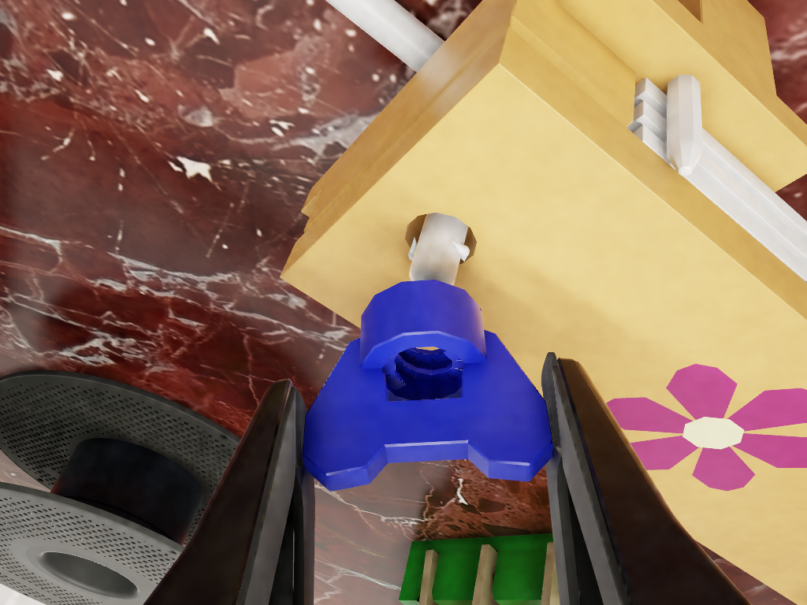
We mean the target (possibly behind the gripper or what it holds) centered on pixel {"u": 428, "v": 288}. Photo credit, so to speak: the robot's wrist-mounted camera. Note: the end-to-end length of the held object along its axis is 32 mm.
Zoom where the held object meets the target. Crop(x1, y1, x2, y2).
crop(270, 200, 560, 490)
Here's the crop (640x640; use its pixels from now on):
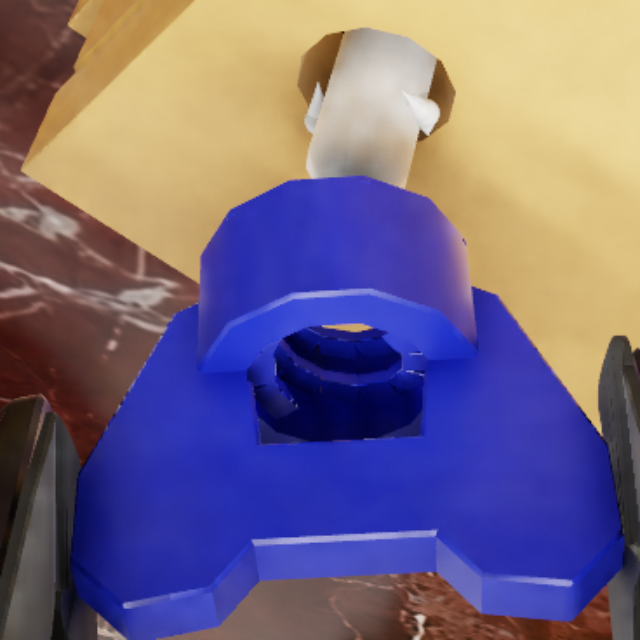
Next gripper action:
Swing the held object's tail end 13° left and 5° away from the camera, pivoting on its leading end. Shift the held object 5 mm away from the camera. Then guide it straight on.
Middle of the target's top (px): (349, 195)
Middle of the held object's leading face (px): (334, 266)
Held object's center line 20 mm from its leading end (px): (342, 469)
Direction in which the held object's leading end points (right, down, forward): [-0.01, -0.72, 0.70]
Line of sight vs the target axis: 49°
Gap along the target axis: 12 mm
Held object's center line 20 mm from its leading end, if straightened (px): (277, 473)
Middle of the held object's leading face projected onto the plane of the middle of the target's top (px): (363, 161)
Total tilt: 14°
